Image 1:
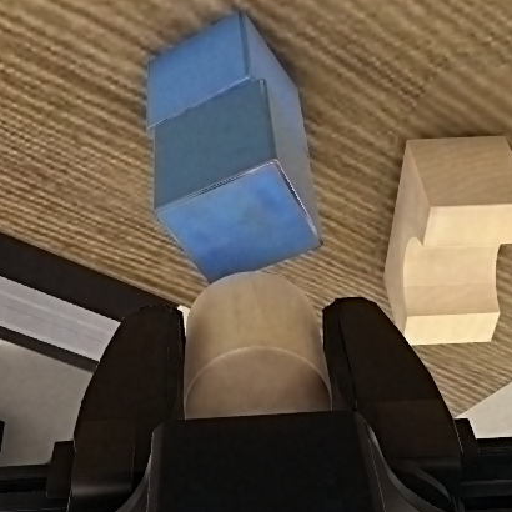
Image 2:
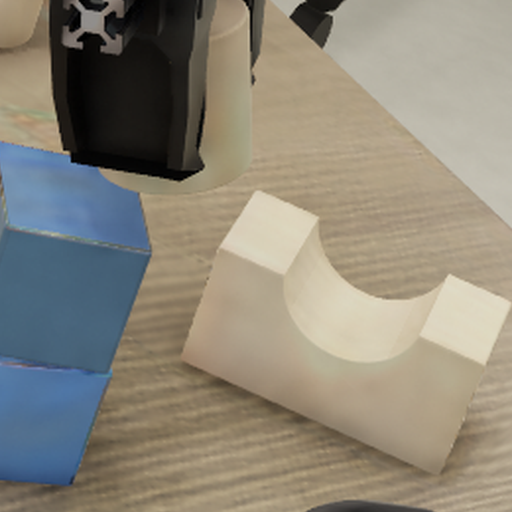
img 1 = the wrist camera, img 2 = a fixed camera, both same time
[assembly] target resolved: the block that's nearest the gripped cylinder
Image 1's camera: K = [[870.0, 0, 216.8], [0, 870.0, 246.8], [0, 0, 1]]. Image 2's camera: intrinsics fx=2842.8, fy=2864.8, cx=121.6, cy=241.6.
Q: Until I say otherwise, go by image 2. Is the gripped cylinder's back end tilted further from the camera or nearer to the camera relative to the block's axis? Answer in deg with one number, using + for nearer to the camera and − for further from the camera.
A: -1
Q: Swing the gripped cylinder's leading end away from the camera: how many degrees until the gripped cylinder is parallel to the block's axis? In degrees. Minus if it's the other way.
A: 1
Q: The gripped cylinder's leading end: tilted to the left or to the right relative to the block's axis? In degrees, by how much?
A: Right, 20°
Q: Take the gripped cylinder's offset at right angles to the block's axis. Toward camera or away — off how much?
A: 1 mm toward the camera.
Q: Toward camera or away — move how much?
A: 1 mm away from the camera.
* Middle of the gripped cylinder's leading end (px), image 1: (251, 328)
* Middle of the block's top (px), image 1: (241, 228)
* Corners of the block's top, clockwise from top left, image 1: (149, 211), (276, 159), (328, 245), (212, 288)
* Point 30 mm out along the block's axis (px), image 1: (251, 336)
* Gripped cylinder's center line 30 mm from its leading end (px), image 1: (258, 411)
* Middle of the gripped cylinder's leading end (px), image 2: (174, 159)
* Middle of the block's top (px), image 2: (71, 194)
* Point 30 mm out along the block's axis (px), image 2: (116, 62)
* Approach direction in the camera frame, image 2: [-0.29, 0.80, 0.52]
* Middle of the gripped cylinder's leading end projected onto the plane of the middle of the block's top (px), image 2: (150, 226)
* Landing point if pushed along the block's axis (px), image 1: (246, 277)
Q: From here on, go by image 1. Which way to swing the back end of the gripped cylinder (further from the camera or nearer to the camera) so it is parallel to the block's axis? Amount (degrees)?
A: Further, 20°
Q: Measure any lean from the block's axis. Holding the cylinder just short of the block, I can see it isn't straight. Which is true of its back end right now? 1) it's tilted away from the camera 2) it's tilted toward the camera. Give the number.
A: 2
